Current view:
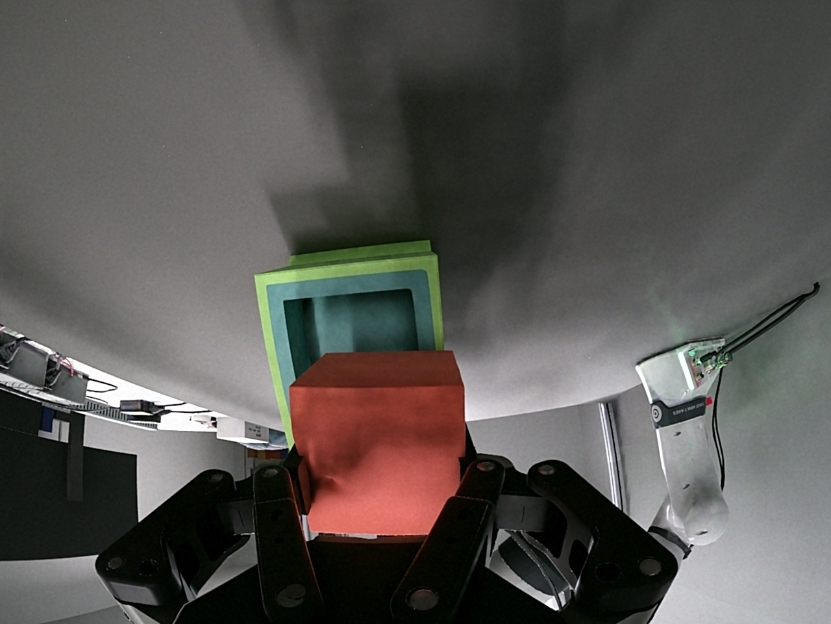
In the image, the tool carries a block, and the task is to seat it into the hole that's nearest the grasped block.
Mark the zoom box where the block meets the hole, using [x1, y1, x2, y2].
[160, 234, 550, 624]
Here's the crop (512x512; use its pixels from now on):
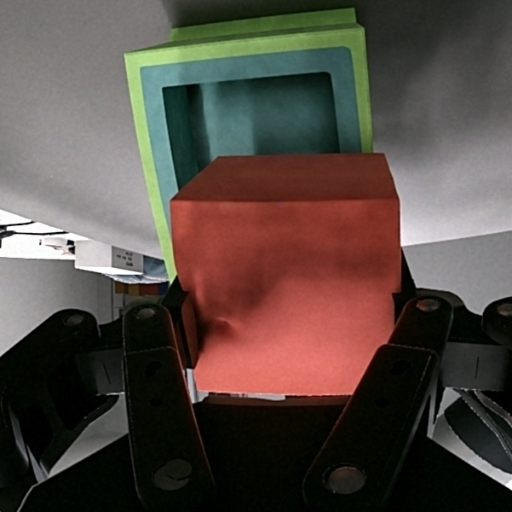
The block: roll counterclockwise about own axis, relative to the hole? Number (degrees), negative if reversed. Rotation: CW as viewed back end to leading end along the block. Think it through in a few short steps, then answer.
Across its leading end, its midline runs from (224, 238) to (387, 235)
Matched to the hole, that would run from (224, 243) to (387, 230)
So it's rolled about 3° clockwise
Final answer: -3
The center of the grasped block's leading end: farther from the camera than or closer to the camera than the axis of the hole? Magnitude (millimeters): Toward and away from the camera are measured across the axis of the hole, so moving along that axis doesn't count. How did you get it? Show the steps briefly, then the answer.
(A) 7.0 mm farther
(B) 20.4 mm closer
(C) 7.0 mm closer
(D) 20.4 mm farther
Leading end at (305, 238), hole at (255, 167)
Gap along the axis ≈ 5.5 mm
Pushed straight in, it lands at (305, 231)
Its miss has a component of 49.4 px farther from the camera
Scale that way ≈ 2.42 px/mm
Offset = 49.4 / 2.42 = 20.4 mm
Final answer: D
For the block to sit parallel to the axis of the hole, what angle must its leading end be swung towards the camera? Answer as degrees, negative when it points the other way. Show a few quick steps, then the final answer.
If it were straight, the block would be seen about 28° from end-on
It's seen about 23° from end-on
Its back end leans 28 - 23 = 5° closer to the camera, so its leading end points farther from the camera
Final answer: 5
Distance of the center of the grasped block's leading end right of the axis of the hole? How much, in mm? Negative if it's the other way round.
24.3
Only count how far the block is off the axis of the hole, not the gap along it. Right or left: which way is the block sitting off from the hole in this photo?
right
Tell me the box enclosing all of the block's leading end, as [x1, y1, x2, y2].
[216, 150, 387, 311]
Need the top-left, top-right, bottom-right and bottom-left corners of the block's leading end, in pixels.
(216, 155), (387, 150), (386, 309), (232, 311)
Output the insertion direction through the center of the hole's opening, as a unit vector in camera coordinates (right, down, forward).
[-0.01, -0.20, 0.98]
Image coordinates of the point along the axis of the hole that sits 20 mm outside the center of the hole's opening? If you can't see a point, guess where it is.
(245, 188)
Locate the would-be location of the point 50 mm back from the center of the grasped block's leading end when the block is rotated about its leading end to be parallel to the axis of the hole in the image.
(296, 319)
